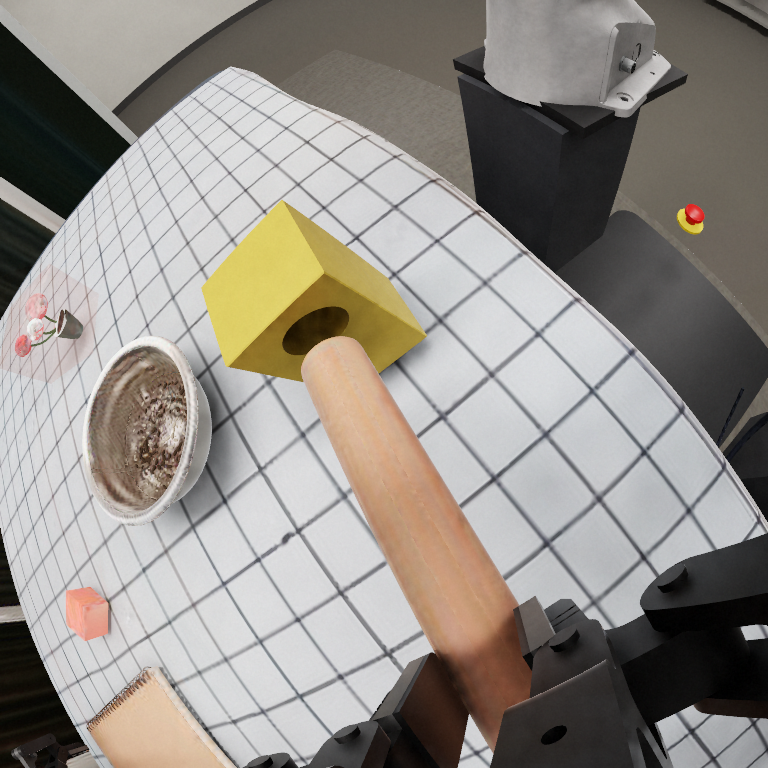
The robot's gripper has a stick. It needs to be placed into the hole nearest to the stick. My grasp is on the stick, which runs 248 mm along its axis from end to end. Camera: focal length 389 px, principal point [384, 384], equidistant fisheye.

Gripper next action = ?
Tilt the stick's back end 15° to the far side, pivoting on its leading end. Shift the stick 6.4 mm to the far side. Then slide it straight in.
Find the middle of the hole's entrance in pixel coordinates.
[316, 332]
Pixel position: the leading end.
[329, 358]
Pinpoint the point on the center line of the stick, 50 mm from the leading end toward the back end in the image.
[381, 458]
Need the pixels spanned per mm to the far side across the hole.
1.2
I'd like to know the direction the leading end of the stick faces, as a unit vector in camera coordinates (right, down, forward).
[-0.42, -0.70, 0.58]
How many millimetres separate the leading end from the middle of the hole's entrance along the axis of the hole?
18.2 mm
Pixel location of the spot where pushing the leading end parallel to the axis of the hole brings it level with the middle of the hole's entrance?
[312, 325]
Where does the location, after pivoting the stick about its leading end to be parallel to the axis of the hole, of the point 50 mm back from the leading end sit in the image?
[387, 467]
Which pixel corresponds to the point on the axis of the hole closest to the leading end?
[333, 364]
